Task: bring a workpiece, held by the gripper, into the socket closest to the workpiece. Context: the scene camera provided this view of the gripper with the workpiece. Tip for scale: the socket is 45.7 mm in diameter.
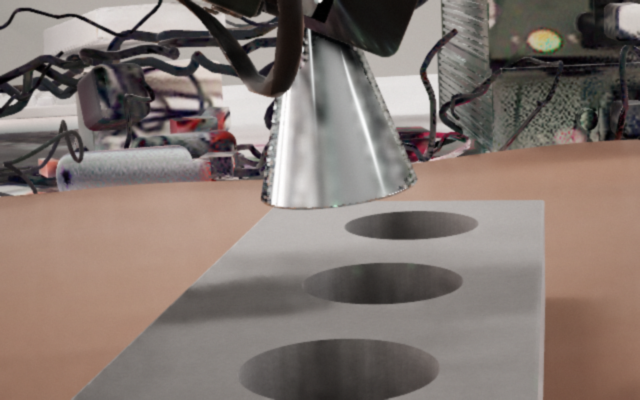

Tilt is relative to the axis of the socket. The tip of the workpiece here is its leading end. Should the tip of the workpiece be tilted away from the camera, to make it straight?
No
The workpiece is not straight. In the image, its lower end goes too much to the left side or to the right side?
right
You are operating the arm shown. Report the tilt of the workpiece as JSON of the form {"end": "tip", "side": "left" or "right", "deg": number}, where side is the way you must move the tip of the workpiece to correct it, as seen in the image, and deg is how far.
{"end": "tip", "side": "left", "deg": 5}
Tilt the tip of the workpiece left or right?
Left
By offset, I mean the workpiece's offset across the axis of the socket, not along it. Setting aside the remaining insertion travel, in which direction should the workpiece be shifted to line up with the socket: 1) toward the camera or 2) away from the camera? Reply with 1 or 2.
2
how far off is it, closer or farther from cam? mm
closer, 2.5 mm
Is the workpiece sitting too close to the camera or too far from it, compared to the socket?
Too close
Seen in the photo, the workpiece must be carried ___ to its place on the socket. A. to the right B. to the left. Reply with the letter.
A
